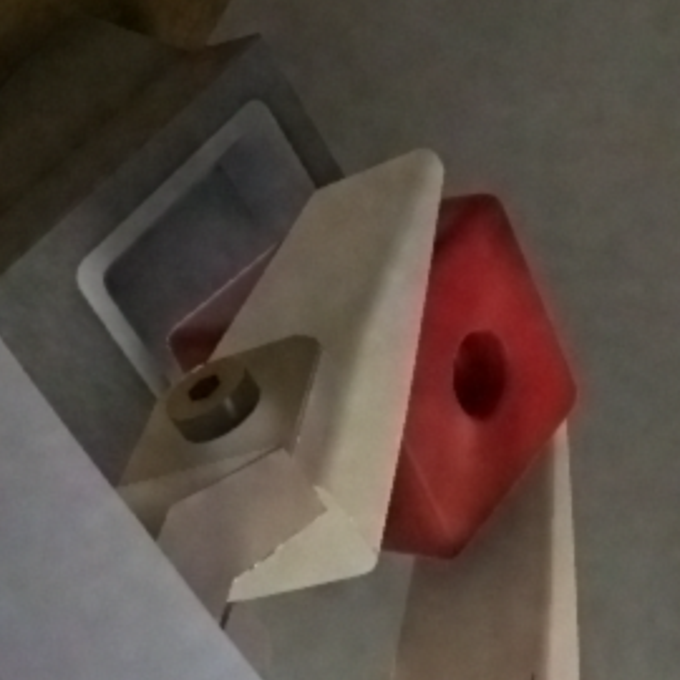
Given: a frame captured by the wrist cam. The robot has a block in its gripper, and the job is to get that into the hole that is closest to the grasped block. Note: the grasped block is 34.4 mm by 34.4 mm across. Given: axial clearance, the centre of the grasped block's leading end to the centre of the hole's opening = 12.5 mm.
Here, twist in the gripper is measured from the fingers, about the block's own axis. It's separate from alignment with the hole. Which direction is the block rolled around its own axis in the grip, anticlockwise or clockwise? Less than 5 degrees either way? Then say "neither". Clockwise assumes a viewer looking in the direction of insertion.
clockwise

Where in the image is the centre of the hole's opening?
(247, 295)

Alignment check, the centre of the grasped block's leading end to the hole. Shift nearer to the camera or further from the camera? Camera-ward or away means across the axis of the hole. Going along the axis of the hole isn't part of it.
further

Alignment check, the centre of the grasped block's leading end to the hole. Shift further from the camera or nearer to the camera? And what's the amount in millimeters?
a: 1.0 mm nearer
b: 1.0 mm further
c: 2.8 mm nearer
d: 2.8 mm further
d

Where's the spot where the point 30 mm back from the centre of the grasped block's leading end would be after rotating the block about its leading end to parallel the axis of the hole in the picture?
(454, 373)

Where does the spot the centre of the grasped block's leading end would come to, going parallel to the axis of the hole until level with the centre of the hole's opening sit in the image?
(232, 367)

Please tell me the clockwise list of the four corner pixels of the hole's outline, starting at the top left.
(96, 277), (257, 120), (371, 308), (237, 475)

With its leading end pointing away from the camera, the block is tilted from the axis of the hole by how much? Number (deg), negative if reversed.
-0.4

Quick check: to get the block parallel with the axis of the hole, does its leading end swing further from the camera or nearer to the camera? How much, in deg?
further, 0.4 degrees

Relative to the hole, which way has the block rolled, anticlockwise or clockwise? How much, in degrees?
clockwise, 7.6 degrees

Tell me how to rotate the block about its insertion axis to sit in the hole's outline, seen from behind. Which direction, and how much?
Counterclockwise, 7.6 degrees

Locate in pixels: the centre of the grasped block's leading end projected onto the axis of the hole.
(304, 294)

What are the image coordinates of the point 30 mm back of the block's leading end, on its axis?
(455, 373)

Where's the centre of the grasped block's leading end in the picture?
(289, 369)
